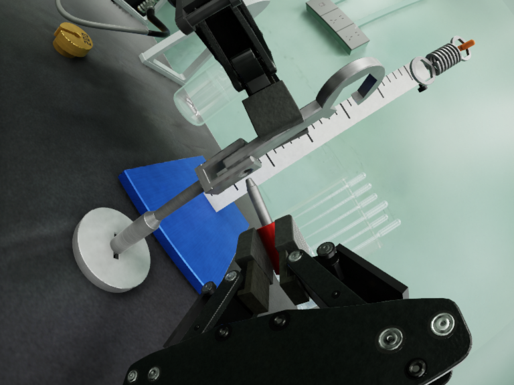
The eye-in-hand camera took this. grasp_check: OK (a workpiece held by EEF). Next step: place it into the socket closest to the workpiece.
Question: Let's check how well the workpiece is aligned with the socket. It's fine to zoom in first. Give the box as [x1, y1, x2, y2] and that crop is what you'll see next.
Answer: [210, 130, 310, 230]
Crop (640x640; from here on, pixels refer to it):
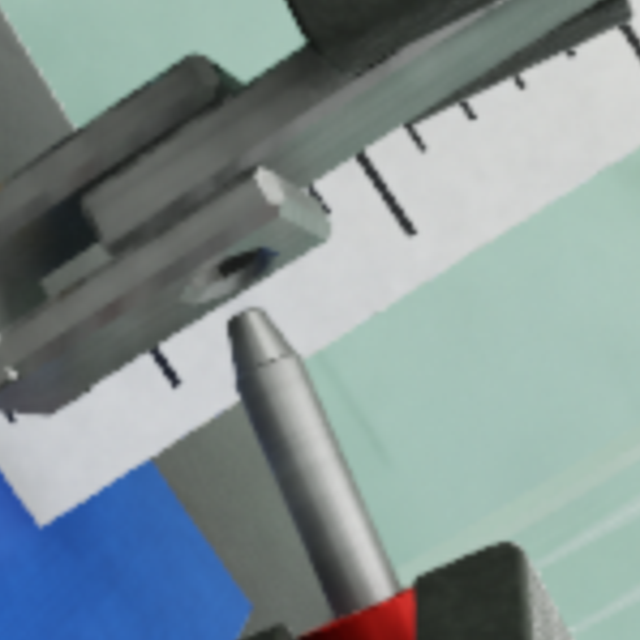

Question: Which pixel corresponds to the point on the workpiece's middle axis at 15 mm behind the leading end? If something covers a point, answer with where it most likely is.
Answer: (329, 513)

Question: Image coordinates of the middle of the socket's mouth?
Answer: (228, 274)

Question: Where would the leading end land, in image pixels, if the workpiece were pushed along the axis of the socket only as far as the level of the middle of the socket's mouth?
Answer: (229, 286)

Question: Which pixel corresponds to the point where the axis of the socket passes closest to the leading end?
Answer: (242, 301)

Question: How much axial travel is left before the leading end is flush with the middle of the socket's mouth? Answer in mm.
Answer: 2.2 mm

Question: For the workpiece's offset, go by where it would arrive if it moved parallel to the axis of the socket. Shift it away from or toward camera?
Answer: Toward

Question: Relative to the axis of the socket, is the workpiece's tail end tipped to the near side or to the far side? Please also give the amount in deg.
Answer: 5° to the far side

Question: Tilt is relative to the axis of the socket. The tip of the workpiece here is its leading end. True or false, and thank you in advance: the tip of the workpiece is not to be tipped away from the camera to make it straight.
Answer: False

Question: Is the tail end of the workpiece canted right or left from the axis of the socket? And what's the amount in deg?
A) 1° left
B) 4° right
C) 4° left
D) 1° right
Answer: C

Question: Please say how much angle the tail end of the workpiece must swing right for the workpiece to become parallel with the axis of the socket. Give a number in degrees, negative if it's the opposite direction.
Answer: +4

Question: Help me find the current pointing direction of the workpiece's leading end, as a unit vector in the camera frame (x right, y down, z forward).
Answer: [-0.39, -0.91, 0.12]

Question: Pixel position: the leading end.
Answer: (243, 313)
